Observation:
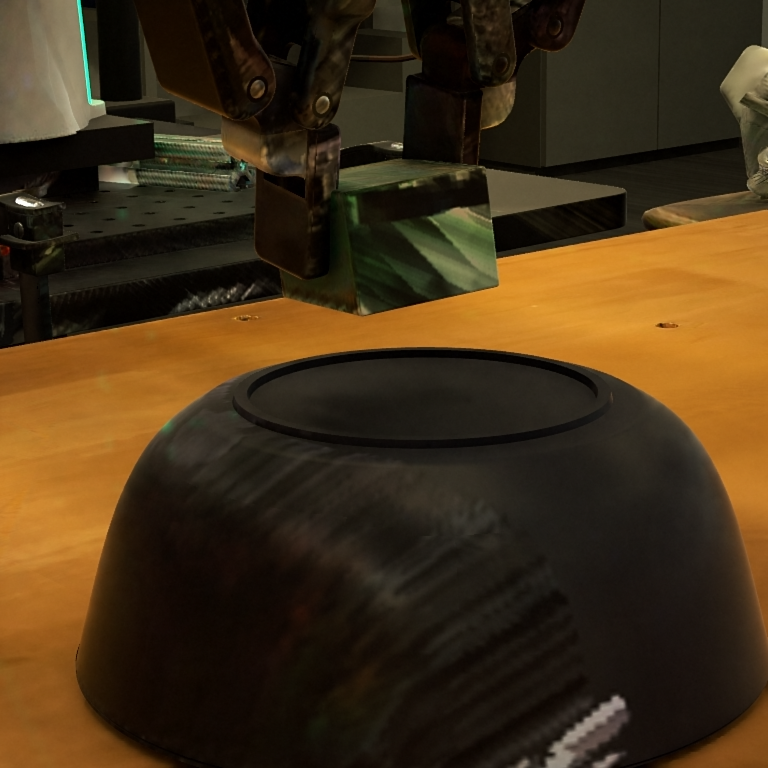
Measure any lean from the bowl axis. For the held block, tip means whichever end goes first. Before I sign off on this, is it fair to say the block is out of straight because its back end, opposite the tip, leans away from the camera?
Yes

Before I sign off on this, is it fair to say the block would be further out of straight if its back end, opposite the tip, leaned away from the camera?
Yes

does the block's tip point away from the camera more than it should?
no

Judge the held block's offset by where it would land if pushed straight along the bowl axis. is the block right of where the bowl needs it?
no

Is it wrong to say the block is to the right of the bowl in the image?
Yes

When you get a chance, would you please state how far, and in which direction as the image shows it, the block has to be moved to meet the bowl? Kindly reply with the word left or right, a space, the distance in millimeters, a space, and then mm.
right 6.8 mm

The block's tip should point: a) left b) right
a

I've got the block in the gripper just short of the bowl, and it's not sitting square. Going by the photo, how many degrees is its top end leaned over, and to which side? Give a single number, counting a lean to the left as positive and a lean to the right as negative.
6°

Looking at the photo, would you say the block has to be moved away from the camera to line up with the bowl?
No
